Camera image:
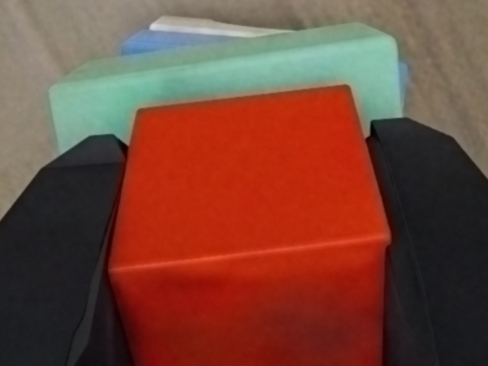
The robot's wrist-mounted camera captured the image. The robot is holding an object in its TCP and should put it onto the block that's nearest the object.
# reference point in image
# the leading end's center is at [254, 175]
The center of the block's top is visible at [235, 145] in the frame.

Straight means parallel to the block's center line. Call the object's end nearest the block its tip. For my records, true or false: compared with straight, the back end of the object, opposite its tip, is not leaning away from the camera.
False
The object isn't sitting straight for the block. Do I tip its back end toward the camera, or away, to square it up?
Toward
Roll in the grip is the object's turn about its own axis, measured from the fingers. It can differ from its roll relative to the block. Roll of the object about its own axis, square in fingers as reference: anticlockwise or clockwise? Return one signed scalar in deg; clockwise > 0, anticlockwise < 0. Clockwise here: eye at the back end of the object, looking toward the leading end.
-2
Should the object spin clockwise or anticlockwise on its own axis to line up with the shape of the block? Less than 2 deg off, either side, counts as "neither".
neither
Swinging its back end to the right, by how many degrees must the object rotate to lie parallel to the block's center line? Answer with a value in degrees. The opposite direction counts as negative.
1
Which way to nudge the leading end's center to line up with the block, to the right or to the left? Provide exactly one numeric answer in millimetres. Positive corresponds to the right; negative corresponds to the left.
-2.7
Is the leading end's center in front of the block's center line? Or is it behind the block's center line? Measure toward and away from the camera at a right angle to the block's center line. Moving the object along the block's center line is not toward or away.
Behind
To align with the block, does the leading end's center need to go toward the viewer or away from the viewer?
Toward
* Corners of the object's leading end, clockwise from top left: [134, 106], [349, 81], [356, 234], [172, 255]
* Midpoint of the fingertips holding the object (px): [253, 194]
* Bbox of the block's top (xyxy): [42, 35, 414, 254]
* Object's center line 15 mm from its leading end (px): [258, 251]
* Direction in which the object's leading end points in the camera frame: [-0.07, -0.53, 0.85]
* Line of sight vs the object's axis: 40 deg
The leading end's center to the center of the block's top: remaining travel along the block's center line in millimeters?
Hard to tell from nearly end-on: about 13 to 26 mm. A side view would settle it.
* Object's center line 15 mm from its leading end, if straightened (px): [258, 211]
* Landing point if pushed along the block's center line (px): [252, 148]
